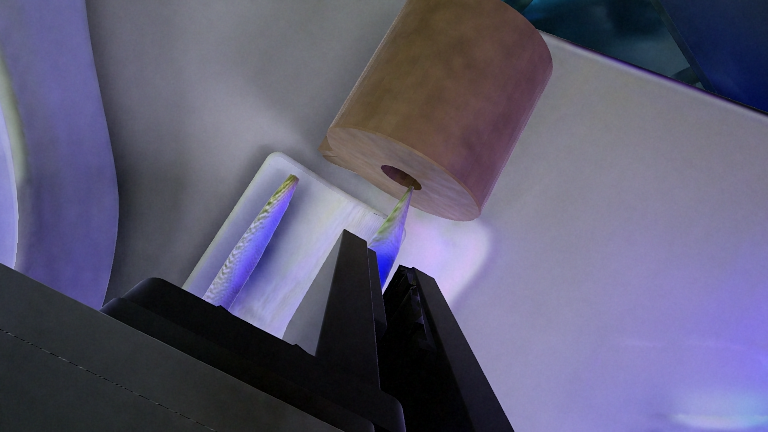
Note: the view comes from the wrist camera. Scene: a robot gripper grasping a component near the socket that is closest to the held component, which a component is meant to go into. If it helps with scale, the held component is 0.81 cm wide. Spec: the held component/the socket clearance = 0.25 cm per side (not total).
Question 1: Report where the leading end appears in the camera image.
(411, 186)
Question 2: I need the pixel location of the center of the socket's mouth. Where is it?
(401, 177)
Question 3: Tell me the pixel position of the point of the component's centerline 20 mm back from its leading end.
(385, 245)
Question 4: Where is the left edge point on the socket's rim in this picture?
(380, 166)
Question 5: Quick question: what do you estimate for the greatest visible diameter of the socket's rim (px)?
46 px
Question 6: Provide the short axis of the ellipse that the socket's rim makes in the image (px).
13 px
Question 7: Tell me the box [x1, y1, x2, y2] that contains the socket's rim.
[380, 164, 422, 190]
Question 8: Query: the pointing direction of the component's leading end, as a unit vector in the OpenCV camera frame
[0.38, -0.81, 0.45]
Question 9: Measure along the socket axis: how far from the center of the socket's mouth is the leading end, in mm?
1 mm
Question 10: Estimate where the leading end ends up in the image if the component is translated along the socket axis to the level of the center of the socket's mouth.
(413, 184)
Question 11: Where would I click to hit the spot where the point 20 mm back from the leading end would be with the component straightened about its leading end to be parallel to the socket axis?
(378, 247)
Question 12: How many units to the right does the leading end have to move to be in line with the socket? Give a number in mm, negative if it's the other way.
-4
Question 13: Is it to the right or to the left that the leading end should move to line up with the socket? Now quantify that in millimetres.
Left, 4 mm
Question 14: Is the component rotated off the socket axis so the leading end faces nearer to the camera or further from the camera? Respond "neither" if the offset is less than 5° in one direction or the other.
Further
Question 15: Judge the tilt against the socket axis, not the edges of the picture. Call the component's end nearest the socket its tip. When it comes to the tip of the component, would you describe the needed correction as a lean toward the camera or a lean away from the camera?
Toward
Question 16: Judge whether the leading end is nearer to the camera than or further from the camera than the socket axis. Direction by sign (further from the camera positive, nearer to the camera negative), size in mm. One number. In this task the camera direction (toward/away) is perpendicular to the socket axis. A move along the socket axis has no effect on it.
0
